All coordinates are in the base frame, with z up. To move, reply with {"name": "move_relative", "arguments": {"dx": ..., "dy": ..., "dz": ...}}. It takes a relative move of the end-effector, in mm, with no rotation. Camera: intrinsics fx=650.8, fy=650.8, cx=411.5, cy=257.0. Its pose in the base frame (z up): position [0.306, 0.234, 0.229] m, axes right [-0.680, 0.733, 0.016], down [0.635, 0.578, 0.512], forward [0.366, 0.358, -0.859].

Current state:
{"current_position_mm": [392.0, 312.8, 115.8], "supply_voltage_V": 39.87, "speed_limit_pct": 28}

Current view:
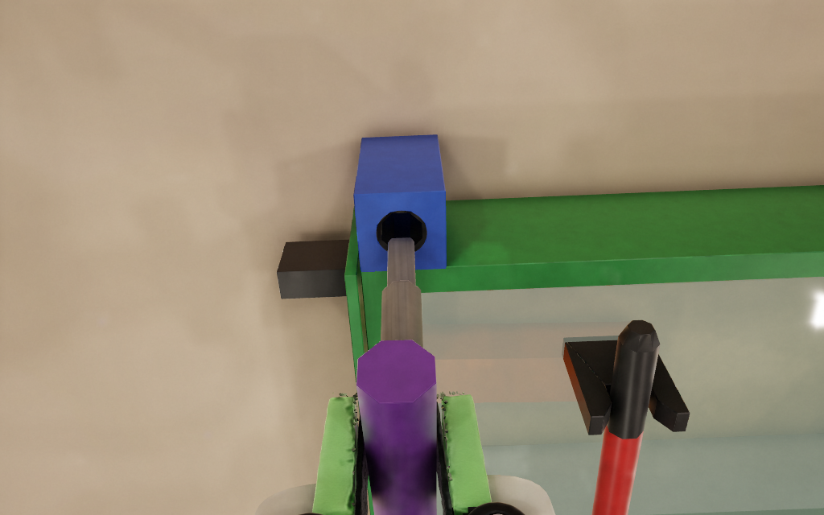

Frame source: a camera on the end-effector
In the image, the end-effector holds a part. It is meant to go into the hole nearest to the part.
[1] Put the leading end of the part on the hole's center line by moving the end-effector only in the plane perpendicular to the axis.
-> {"name": "move_relative", "arguments": {"dx": -1.2, "dy": -1.0, "dz": 0.0}}
